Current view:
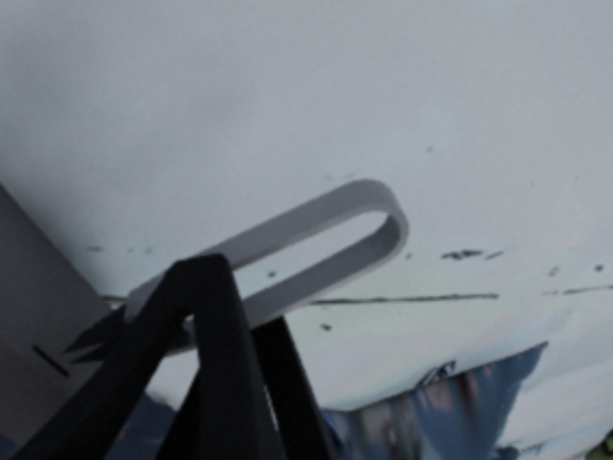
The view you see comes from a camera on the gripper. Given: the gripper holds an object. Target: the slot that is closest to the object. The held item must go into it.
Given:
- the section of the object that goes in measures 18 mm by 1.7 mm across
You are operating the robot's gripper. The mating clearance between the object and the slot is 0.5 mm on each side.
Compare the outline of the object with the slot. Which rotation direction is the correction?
Counterclockwise

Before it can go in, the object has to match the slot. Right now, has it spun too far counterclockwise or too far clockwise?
clockwise

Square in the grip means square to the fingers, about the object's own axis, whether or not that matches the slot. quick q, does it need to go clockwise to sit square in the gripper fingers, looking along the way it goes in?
no

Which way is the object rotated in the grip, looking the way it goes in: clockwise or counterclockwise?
clockwise

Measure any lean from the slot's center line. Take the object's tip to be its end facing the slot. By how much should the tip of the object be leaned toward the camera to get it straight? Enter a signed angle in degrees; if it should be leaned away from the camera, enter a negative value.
9°

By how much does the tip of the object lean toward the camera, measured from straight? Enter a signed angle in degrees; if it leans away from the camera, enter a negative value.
-9°

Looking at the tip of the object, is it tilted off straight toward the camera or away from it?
Away
